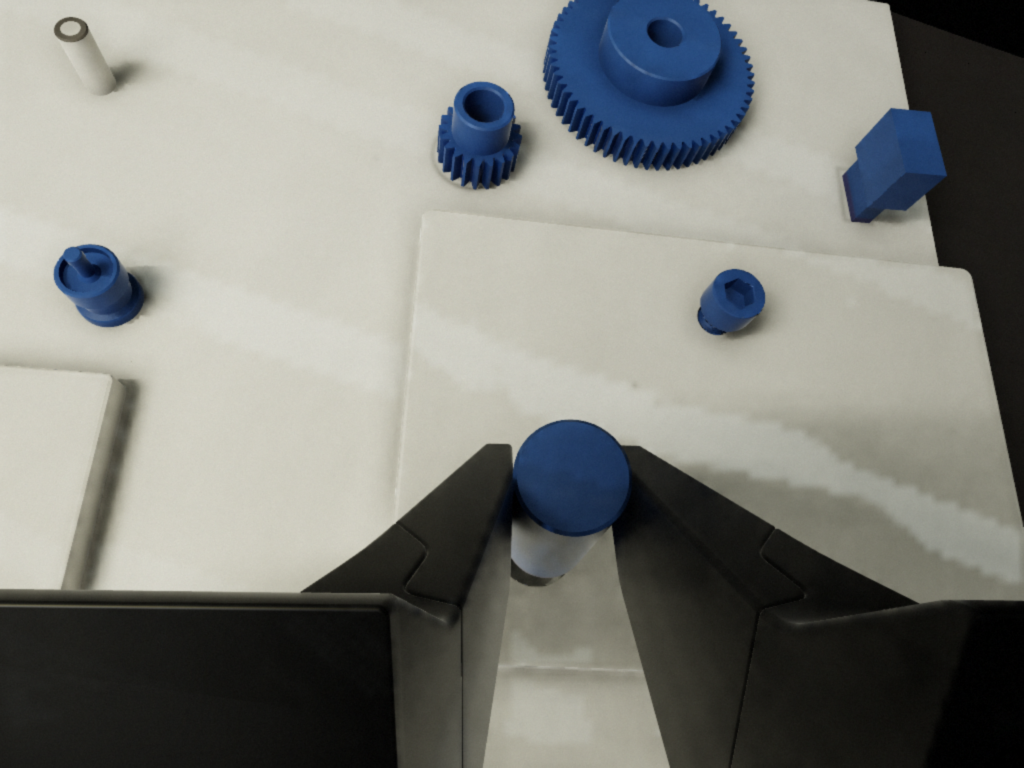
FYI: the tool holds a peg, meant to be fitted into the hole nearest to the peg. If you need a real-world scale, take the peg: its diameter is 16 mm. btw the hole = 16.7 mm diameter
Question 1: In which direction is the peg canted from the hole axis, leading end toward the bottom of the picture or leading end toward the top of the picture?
Down
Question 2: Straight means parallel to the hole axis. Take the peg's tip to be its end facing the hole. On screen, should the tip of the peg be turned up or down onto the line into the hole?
up
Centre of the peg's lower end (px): [545, 536]
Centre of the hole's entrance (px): [536, 545]
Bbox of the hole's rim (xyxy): [497, 506, 574, 586]
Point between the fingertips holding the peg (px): [551, 476]
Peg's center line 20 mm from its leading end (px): [554, 517]
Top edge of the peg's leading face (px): [545, 496]
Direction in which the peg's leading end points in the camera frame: [-0.03, 0.37, 0.93]
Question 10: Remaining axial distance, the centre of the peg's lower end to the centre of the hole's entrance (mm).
Hard to tell when looking along the axis: probably 1 to 17 mm. A side view would help.
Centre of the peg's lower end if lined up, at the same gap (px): [547, 537]
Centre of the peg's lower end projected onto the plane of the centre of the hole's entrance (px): [534, 544]
